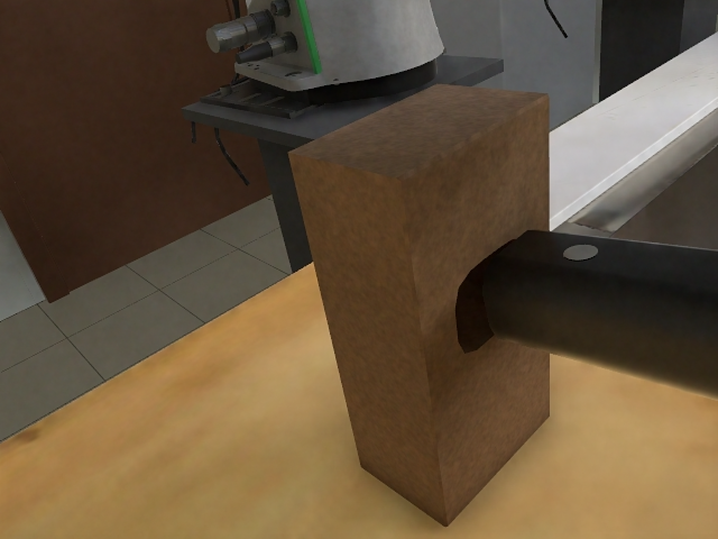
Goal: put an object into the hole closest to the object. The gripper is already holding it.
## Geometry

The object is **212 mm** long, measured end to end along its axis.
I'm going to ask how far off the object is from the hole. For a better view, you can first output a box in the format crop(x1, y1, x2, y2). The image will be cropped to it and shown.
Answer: crop(358, 110, 718, 470)
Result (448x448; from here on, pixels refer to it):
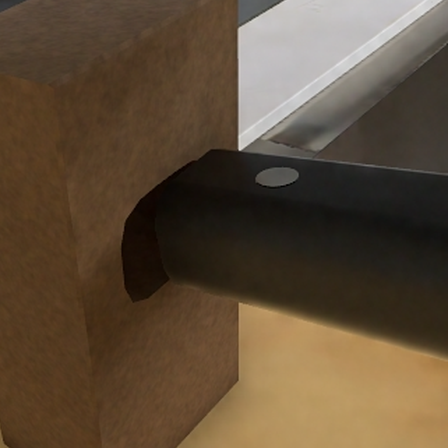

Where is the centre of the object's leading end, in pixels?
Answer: [196, 213]

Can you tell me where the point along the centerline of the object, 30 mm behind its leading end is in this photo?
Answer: [355, 243]

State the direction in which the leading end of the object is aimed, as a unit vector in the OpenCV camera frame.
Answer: [-0.65, -0.14, 0.75]

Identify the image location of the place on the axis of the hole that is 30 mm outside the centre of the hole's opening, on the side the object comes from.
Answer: [328, 286]

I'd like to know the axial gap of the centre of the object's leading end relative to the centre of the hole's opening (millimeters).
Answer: 2 mm

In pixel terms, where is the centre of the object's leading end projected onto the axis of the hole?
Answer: [177, 231]

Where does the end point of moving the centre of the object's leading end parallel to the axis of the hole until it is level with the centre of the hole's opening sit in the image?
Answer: [189, 211]

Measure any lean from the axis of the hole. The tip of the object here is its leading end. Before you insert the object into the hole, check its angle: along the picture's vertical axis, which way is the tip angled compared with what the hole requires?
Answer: Down

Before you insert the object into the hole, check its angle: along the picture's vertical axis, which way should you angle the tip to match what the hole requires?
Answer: Up

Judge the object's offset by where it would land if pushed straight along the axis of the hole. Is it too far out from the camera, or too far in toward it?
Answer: Too far out from the camera, 4 mm.

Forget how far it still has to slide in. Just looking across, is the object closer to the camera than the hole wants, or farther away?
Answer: farther away

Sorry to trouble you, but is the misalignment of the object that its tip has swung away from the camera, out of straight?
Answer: Yes

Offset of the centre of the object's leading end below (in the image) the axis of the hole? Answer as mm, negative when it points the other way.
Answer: -4

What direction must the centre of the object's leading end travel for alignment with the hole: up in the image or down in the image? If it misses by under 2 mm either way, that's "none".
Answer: Down
